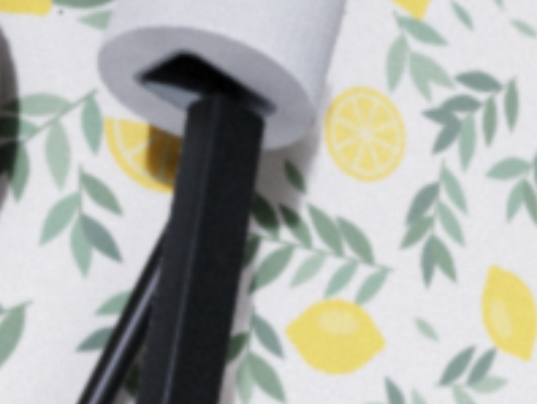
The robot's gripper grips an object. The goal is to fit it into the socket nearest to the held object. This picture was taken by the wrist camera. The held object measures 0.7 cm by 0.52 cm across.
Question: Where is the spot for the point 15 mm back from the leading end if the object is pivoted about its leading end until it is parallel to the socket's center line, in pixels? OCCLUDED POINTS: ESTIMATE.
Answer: (190, 226)
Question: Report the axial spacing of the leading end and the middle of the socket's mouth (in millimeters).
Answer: 1.3
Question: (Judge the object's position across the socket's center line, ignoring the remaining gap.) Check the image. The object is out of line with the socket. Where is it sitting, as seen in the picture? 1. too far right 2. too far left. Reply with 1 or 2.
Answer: 1
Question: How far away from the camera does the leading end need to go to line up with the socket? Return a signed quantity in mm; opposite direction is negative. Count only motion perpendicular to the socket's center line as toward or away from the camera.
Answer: 0.4
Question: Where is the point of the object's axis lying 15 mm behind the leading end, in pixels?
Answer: (206, 234)
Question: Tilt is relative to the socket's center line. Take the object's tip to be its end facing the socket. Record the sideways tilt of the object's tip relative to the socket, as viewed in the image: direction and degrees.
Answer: Left, 7°
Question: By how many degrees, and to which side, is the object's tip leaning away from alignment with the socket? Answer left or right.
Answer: 7 degrees, left
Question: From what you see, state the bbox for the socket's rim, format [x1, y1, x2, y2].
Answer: [134, 49, 275, 130]
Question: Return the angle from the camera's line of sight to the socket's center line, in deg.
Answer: 57
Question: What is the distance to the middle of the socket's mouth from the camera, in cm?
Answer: 10.4 cm
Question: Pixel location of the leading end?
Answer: (227, 108)
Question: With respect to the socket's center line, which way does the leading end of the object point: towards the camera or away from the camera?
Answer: towards
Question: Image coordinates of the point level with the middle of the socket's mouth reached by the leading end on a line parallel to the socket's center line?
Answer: (230, 98)
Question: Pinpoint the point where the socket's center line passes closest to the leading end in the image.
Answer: (201, 102)
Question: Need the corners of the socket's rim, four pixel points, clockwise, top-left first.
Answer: (134, 79), (186, 49), (275, 108), (219, 130)
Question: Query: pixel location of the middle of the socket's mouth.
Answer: (204, 92)
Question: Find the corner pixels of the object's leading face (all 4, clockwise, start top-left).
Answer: (185, 100), (218, 87), (269, 117), (235, 127)
